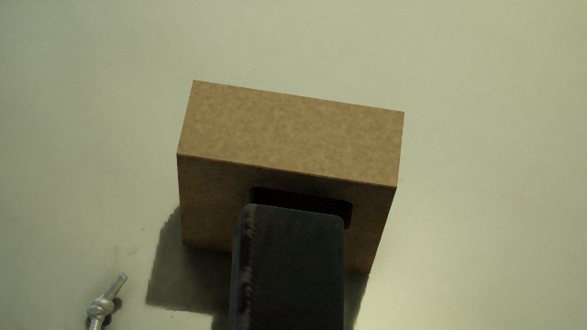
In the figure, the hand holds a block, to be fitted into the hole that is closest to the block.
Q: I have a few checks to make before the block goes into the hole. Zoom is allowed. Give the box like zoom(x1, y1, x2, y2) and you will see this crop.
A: zoom(160, 110, 380, 330)
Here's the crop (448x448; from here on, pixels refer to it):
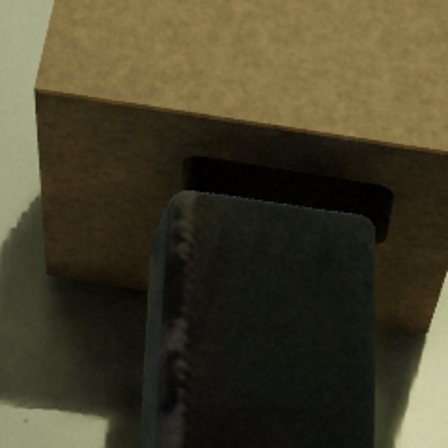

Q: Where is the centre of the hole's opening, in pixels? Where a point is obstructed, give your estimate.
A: (286, 201)

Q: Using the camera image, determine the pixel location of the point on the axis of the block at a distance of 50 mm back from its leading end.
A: (256, 425)

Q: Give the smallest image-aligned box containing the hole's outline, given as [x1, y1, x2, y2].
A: [179, 153, 399, 246]

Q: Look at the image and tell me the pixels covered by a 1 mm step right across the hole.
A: 4.2

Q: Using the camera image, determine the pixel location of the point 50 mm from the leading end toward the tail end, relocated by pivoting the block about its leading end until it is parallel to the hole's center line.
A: (230, 417)

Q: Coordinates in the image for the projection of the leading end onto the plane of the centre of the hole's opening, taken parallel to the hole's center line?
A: (267, 183)

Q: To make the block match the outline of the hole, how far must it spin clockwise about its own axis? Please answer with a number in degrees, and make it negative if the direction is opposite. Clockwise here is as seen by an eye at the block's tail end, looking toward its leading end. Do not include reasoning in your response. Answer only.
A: -11

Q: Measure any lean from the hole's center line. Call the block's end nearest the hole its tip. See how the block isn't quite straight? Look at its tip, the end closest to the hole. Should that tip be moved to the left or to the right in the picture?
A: Right

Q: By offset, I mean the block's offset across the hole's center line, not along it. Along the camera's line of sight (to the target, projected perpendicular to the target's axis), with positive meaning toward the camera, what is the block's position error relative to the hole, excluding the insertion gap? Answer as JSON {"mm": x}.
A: {"mm": 7.2}

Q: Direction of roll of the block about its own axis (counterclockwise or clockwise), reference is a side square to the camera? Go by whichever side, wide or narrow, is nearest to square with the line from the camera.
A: clockwise

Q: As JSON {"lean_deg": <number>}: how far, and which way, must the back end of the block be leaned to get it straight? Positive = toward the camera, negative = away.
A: {"lean_deg": 4}

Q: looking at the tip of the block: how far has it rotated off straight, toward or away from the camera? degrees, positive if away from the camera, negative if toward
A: -4°
